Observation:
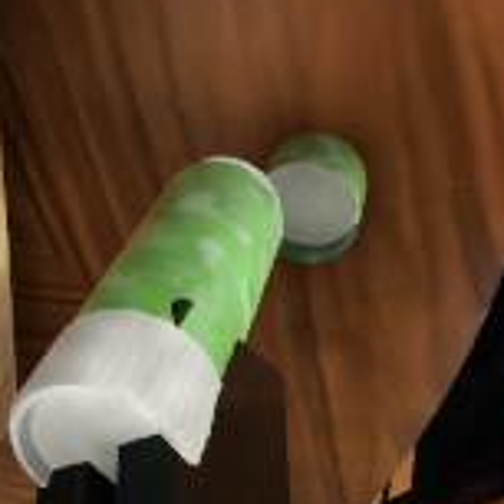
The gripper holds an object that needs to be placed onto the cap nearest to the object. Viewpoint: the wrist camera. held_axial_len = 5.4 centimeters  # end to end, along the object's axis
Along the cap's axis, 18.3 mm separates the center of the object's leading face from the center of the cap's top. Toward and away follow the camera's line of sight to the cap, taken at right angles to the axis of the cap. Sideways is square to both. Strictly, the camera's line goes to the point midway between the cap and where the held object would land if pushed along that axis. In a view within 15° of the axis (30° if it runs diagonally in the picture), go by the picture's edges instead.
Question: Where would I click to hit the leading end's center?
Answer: [228, 206]
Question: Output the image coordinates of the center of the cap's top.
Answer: [308, 201]
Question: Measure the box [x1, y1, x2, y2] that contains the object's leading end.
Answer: [176, 154, 281, 254]
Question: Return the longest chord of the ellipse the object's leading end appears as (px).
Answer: 109 px
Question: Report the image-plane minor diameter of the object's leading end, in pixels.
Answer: 96 px
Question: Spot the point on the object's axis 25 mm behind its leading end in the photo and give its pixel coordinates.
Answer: [183, 296]
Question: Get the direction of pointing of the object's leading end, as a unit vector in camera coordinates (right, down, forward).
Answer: [0.22, -0.62, 0.75]
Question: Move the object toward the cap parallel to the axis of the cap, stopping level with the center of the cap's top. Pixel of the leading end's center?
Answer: [254, 157]
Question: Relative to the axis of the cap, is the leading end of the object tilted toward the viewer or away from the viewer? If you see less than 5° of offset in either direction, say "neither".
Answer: neither
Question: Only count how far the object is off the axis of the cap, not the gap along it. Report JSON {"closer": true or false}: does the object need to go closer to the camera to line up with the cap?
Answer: {"closer": false}
